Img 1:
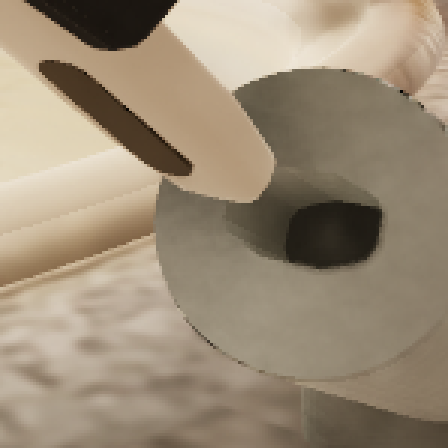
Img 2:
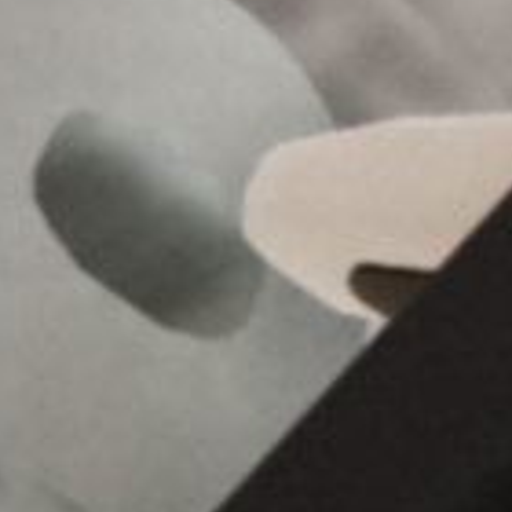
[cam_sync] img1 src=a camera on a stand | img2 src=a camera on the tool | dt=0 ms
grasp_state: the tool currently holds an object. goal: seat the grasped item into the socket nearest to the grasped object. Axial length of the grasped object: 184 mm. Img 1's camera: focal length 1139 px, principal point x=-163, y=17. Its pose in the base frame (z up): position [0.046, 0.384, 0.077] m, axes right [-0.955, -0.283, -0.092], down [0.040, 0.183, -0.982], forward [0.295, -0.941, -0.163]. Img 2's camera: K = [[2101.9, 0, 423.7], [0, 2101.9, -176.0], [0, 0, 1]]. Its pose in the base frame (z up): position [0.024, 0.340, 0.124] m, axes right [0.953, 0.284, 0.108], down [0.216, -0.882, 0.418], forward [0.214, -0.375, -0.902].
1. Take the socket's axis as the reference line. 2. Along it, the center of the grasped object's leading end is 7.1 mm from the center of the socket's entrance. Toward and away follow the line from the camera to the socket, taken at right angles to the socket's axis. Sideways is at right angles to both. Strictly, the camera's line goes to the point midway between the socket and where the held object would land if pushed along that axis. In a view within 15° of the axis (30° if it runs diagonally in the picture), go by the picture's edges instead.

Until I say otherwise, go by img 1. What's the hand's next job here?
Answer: Tilt the object's rear end 10° down in the image and 12° toward the camera, pivoting on its leading end. Move the object 2.5 mm toward the camera. Then guide it straight in.
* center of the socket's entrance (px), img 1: x=299, y=216
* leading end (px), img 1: x=240, y=185
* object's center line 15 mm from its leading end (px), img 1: x=146, y=97
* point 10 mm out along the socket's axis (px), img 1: x=252, y=190
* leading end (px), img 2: x=276, y=227
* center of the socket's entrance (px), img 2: x=153, y=225
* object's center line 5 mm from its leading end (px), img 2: x=348, y=230
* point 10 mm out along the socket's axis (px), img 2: x=283, y=169
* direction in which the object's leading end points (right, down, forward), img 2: [-0.69, 0.11, 0.72]
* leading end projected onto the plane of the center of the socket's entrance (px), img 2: x=185, y=264
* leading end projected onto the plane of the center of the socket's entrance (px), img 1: x=274, y=204
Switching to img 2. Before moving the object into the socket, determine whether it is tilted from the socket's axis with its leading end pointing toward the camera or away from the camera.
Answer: away
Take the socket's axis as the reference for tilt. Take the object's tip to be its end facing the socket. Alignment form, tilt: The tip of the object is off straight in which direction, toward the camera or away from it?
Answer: The tip is off straight by 5° away from the camera.
